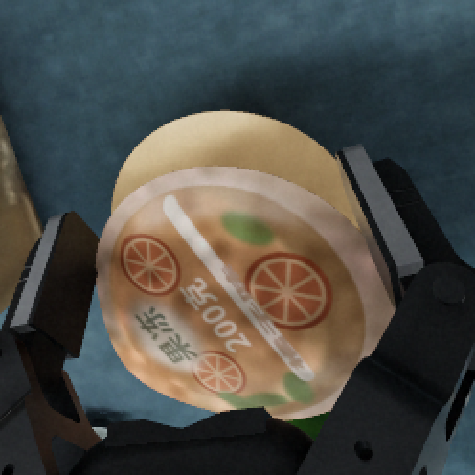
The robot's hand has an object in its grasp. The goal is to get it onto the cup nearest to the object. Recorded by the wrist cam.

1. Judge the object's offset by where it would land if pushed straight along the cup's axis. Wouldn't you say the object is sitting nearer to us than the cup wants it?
No

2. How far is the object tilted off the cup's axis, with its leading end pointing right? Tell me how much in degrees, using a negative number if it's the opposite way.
+1

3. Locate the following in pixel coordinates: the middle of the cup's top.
x=225, y=240

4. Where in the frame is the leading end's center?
x=225, y=309

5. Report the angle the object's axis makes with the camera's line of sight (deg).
43°

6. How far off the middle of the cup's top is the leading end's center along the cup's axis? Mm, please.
24.7 mm

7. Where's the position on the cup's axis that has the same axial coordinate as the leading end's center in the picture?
x=210, y=286

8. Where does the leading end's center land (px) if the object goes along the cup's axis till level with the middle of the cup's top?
x=238, y=260
